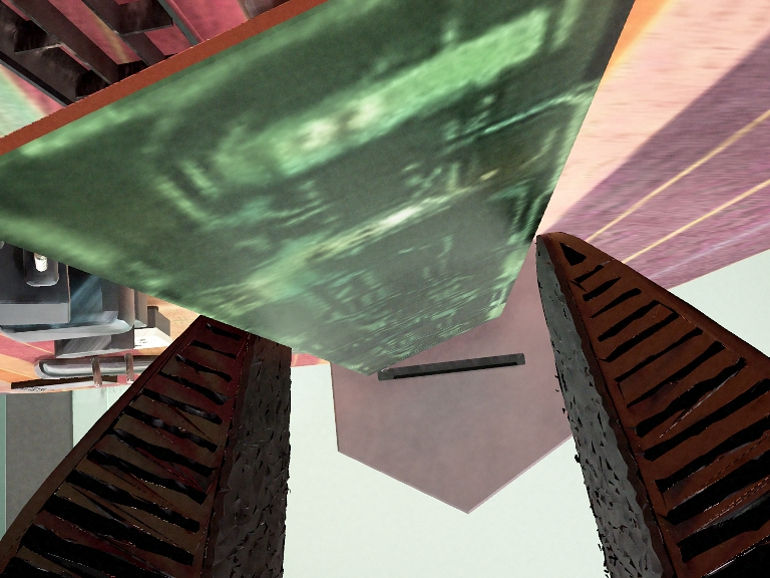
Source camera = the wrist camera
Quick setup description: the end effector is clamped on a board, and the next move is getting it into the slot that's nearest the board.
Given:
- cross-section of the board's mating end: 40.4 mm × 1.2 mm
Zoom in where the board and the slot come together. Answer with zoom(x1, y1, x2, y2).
zoom(210, 110, 570, 470)
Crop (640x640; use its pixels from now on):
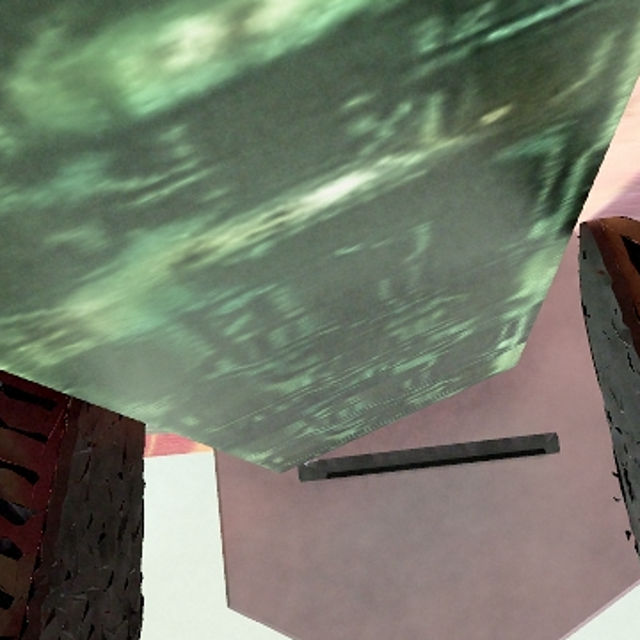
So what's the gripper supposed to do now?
Roll the board 18° clockwise, as seen from its rear end. Shift the board 4.1 mm right and 5.7 mm down in the image. Then push it straight in.
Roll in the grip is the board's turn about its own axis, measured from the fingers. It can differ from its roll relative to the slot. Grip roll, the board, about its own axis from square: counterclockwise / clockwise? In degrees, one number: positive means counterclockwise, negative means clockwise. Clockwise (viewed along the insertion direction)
18
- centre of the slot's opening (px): [426, 457]
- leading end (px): [396, 416]
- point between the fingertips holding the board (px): [348, 257]
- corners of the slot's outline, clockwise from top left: [297, 462], [557, 431], [560, 452], [299, 482]
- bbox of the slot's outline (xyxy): [297, 431, 560, 482]
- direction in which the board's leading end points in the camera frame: [0.12, 0.18, 0.98]
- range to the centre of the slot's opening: 18.9 cm
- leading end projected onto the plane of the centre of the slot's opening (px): [401, 422]
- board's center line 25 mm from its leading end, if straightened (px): [383, 398]
